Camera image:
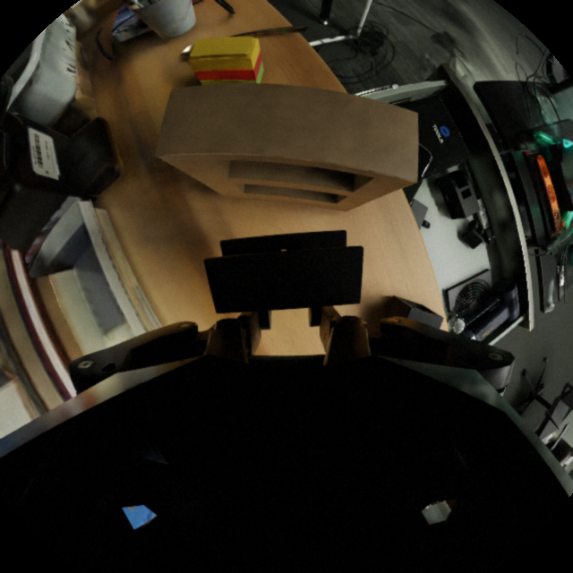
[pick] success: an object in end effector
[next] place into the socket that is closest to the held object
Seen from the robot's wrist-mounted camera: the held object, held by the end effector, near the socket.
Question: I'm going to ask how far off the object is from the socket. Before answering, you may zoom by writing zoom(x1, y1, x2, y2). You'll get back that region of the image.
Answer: zoom(80, 60, 430, 410)
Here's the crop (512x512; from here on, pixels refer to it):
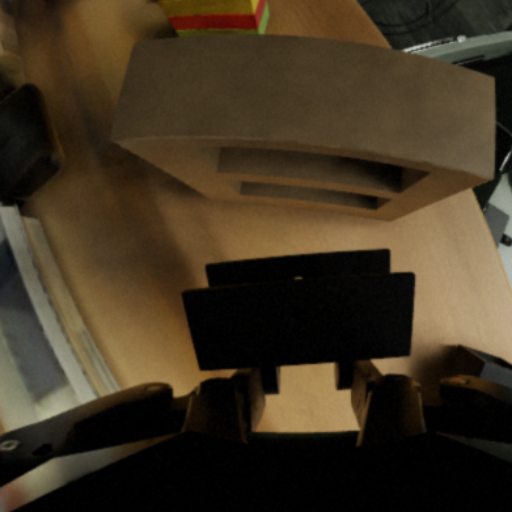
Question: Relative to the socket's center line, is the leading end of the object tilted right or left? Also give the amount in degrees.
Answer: Left, 11°
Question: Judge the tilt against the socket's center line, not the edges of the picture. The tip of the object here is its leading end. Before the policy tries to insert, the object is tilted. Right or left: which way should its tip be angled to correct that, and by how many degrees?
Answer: Right, 11 degrees
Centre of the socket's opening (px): (308, 167)
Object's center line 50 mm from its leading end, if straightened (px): (281, 398)
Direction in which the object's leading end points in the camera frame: [-0.08, -0.89, -0.44]
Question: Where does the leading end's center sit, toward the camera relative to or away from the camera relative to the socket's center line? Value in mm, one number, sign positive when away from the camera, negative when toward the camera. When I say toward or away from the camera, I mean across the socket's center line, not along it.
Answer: -2.8
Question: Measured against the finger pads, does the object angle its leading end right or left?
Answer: Left
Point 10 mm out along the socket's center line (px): (305, 193)
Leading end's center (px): (296, 266)
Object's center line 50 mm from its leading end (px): (307, 383)
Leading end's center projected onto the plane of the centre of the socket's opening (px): (308, 165)
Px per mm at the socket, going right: 2.7
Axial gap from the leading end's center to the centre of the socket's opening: 37.0 mm
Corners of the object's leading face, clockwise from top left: (206, 263), (389, 248), (415, 274), (179, 293)
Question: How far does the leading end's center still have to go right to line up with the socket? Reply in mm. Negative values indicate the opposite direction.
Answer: 0.1
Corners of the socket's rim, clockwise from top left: (187, 145), (431, 172), (400, 193), (216, 172)
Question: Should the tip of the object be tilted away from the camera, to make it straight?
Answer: Yes
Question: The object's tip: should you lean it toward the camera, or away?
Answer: away
